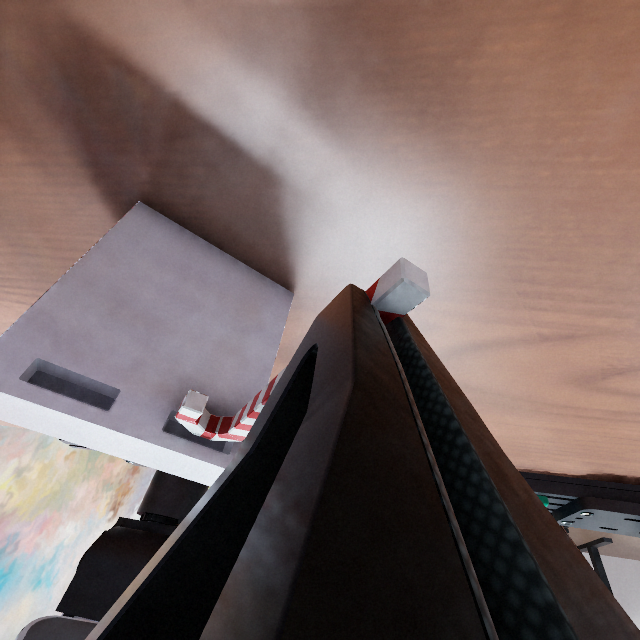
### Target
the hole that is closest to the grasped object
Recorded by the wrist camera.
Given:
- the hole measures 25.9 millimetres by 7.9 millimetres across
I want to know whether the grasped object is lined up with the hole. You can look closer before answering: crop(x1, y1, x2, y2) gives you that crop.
crop(130, 220, 420, 510)
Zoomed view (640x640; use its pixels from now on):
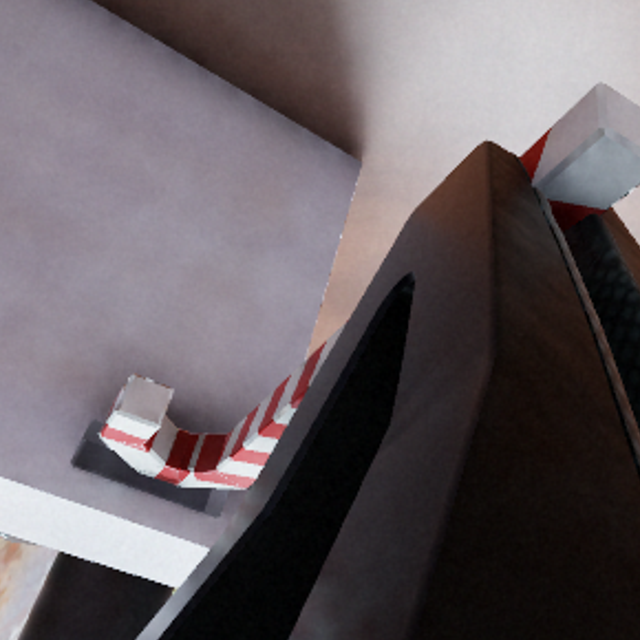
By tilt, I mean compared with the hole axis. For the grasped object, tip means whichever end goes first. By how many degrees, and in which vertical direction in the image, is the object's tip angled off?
3° down
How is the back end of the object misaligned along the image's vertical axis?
Tilted up
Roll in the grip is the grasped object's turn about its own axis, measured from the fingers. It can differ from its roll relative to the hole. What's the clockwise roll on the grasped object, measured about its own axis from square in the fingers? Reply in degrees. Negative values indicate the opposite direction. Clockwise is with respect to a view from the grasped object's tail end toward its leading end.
-1
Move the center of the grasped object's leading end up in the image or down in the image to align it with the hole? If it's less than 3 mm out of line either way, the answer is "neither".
neither
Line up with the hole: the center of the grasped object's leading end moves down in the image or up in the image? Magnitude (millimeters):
Down, 1 mm
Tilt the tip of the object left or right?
Left
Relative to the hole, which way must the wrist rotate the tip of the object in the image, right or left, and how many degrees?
Left, 3 degrees
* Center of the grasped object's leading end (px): [166, 461]
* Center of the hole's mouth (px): [156, 469]
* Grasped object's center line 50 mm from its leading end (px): [289, 332]
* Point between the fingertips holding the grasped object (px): [492, 223]
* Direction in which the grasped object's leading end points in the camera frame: [-0.53, 0.53, 0.66]
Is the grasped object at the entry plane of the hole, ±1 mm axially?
Yes
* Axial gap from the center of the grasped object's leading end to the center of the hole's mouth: 1 mm
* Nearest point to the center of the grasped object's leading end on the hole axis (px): [158, 468]
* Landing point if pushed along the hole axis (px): [164, 462]
